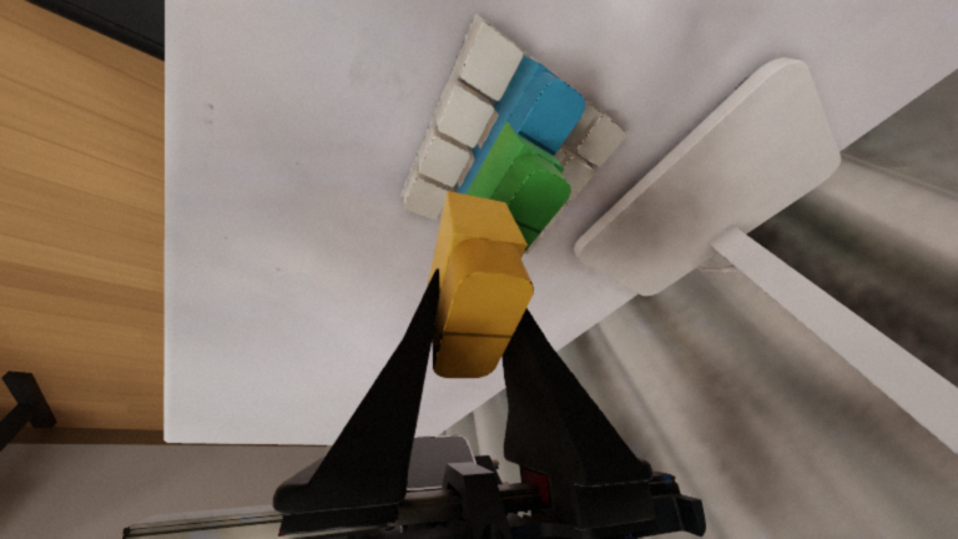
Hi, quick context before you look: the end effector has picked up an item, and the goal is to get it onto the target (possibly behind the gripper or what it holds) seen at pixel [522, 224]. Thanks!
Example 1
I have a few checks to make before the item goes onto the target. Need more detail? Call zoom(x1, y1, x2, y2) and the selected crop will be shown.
zoom(340, 60, 640, 360)
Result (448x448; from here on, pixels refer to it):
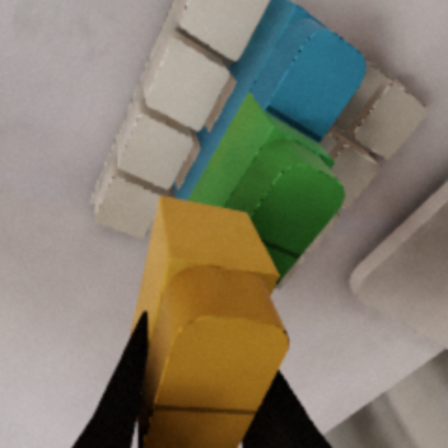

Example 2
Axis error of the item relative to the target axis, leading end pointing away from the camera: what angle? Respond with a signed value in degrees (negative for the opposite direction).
6

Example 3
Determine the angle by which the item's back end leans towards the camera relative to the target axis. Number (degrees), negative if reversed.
6

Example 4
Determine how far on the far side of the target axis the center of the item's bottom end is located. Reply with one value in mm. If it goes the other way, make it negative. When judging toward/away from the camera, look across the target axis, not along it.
1.2

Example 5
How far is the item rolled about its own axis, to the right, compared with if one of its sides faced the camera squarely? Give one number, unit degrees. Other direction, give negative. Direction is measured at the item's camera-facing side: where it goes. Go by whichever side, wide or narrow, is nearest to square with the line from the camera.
22

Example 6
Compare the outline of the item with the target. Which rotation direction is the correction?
Clockwise

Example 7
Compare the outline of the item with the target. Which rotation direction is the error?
Counterclockwise

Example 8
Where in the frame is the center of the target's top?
(271, 245)

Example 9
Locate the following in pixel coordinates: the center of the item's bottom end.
(183, 283)

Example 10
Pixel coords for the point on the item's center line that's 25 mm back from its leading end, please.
(191, 327)

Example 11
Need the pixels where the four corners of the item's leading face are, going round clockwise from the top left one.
(159, 194), (248, 212), (200, 349), (128, 342)

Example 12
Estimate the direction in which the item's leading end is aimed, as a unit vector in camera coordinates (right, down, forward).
[-0.15, -0.62, 0.77]

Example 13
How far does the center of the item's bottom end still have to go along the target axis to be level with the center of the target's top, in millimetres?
3.5 mm

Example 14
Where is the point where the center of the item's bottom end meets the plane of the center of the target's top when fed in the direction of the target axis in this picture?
(182, 277)

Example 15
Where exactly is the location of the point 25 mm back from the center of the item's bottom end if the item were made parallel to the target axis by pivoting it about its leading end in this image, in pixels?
(192, 333)
